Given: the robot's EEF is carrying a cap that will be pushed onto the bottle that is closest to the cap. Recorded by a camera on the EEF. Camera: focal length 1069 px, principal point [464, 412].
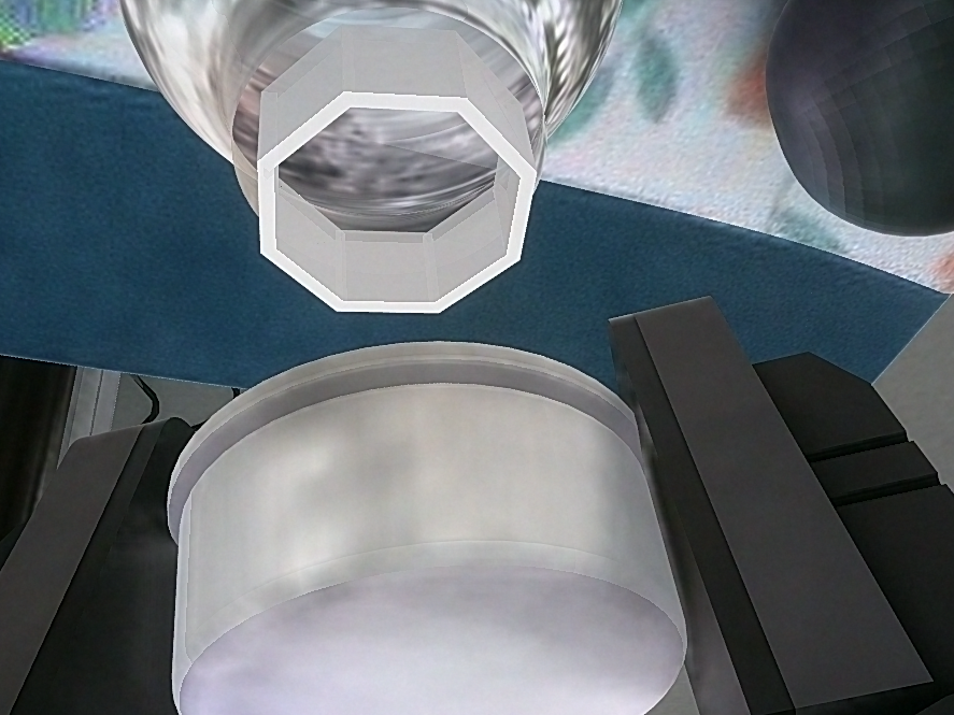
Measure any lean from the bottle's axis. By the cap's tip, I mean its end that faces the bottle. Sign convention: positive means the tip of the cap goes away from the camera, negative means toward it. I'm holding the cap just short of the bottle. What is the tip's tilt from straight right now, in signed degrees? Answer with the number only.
-3

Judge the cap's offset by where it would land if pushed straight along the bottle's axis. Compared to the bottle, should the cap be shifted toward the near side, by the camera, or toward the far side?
Toward the far side, 3.0 mm.

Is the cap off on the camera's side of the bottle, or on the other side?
the camera's side

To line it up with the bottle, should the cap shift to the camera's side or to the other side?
the other side
